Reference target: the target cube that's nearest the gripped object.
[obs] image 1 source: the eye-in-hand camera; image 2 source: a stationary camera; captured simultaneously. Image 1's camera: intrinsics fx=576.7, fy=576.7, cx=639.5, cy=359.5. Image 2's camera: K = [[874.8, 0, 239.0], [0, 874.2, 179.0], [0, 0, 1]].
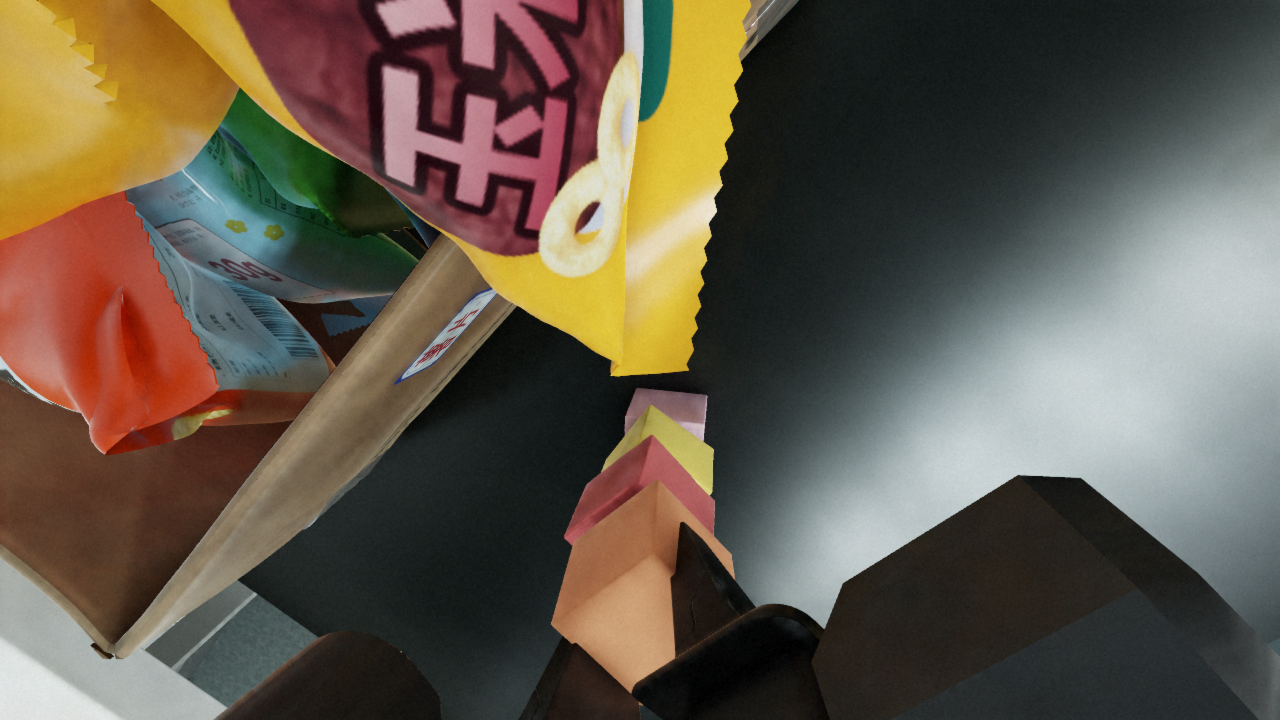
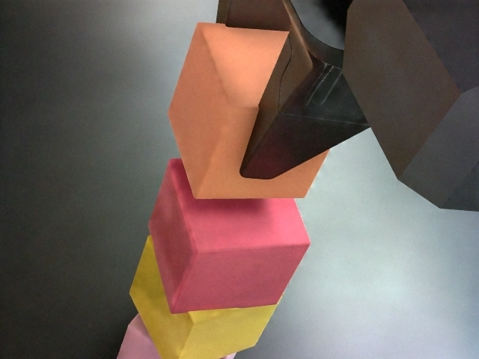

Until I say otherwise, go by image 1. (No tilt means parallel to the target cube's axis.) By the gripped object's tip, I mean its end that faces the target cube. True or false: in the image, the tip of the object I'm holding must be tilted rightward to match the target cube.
True
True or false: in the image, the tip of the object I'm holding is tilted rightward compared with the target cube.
False
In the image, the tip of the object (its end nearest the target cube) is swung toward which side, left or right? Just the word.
left
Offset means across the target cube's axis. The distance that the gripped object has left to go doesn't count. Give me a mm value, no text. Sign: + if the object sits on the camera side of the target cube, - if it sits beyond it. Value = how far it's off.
9
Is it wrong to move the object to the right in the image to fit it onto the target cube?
Yes
